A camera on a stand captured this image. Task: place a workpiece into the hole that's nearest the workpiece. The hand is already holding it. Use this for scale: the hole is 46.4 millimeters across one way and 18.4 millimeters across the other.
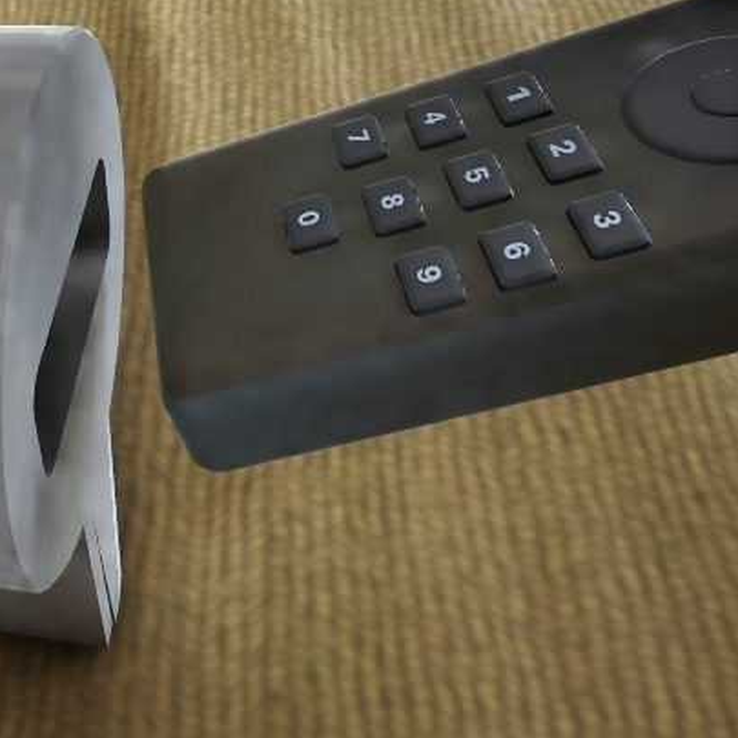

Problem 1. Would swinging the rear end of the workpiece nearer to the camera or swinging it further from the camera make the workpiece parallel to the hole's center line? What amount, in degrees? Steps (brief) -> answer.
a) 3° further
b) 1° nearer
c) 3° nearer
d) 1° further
If it were straight, the workpiece would be seen about 83° from end-on
It's seen about 80° from end-on
Its rear end leans 83 - 80 = 3° nearer to the camera, so its leading end points further from the camera
Answer: a
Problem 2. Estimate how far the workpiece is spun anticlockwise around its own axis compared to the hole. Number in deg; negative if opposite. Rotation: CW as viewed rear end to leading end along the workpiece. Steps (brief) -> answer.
Across its leading end, its midline runs from (151, 207) to (176, 446)
Matched to the hole, that would run from (152, 210) to (174, 443)
So it's rolled about 2° anticlockwise
Answer: 2
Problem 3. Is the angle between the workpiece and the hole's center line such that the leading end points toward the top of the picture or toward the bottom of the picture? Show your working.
Leading end at (162, 313)
50 mm back along its center line: (560, 202)
If it were straight, that would be at (576, 346)
The difference has a component of 141.4 px toward the top of the picture
At about 8.33 px/mm, that's 141.4 / 8.33 = 17.0 mm
Its rear end leans asin(17.0 / 50) = 20° that way, so its leading end points toward the bottom of the picture
Answer: down
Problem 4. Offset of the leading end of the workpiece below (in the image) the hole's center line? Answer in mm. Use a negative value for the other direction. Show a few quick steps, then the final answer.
Leading end at (162, 313), hole at (77, 305)
Gap along the axis ≈ 11.4 mm
Pushed straight in, it lands at (77, 306)
Its miss has a component of 0.7 px toward the bottom of the picture
Scale that way ≈ 7.49 px/mm
Offset = 0.7 / 7.49 = 0.1 mm
Answer: 0.1
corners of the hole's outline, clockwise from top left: (102, 145), (111, 239), (47, 491), (29, 395)
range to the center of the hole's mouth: 14.5 cm
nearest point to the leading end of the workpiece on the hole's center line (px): (162, 312)
